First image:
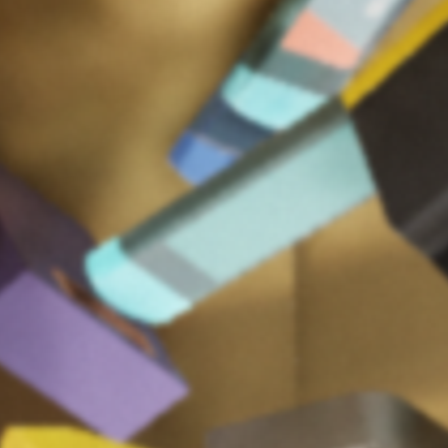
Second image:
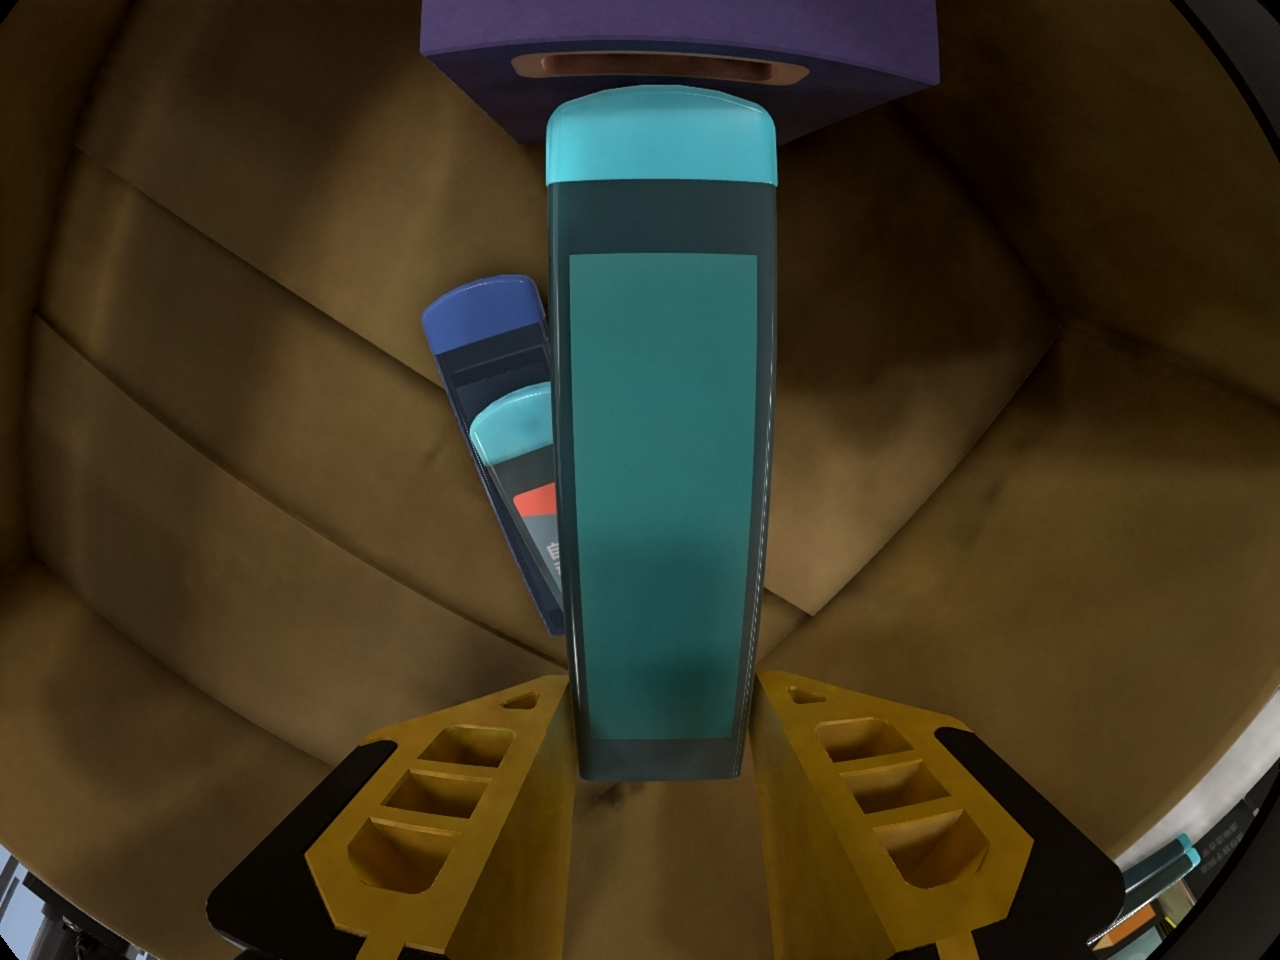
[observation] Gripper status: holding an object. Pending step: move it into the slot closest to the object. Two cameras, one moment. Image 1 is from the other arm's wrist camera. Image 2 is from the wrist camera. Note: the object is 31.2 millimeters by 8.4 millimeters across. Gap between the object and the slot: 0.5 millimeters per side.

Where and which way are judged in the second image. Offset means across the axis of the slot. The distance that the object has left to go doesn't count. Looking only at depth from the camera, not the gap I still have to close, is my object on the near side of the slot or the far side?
It's on the far side.

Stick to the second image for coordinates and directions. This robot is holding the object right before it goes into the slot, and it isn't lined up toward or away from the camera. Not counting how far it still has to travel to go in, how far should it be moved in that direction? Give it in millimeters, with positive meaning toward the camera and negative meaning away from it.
+2.6 mm

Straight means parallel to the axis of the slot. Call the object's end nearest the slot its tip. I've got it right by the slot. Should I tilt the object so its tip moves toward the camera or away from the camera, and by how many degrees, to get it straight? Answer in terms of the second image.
Tip toward the camera, 10°

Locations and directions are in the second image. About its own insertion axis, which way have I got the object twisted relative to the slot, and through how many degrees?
Counterclockwise, through 4 degrees.
